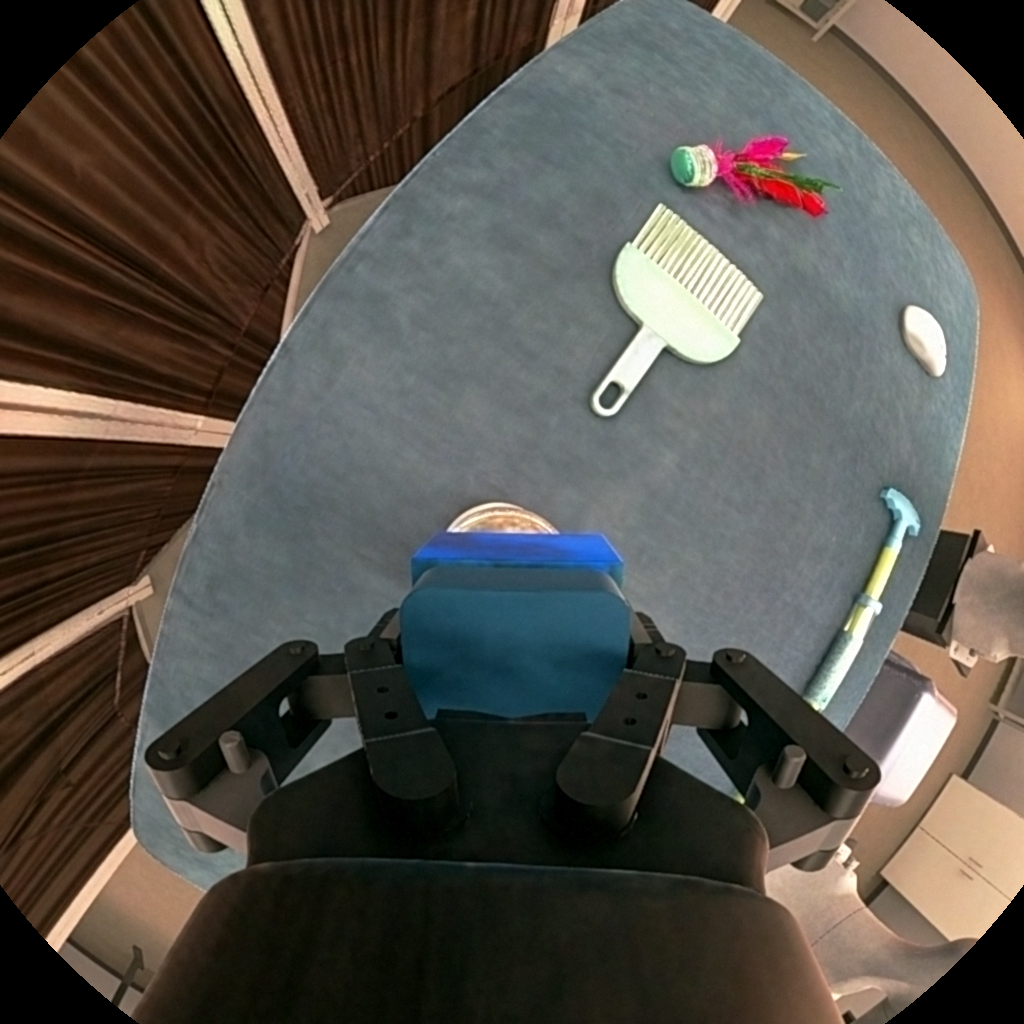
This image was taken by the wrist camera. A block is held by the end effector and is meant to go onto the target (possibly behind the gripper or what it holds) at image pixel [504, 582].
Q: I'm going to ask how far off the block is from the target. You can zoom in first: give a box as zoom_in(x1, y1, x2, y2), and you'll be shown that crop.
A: zoom_in(310, 350, 700, 740)
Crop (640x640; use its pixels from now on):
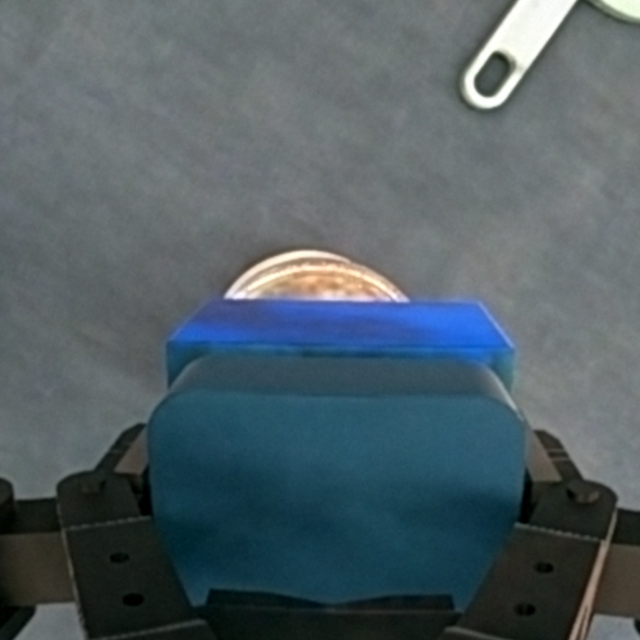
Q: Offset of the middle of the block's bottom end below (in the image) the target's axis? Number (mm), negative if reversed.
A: -8.5
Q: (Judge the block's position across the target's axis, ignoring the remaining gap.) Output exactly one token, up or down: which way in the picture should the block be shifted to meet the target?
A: down
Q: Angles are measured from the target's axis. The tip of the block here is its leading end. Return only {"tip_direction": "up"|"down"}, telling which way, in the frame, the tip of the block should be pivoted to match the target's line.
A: {"tip_direction": "down"}
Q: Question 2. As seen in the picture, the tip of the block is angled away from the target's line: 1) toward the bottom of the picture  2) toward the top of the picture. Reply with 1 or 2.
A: 2
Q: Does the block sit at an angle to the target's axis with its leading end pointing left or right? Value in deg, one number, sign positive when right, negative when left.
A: 8.1
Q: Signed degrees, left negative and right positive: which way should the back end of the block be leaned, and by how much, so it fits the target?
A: +8.1°
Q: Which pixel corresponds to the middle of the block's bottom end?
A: (342, 429)
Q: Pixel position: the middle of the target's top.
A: (318, 381)
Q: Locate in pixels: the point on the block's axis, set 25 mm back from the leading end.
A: (339, 476)
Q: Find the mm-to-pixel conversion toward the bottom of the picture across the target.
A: 2.8
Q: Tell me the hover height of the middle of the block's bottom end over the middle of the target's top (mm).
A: 76.6 mm
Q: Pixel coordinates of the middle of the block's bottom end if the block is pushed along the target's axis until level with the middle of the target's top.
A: (314, 357)
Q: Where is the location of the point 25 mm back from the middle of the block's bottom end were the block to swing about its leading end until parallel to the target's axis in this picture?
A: (356, 469)
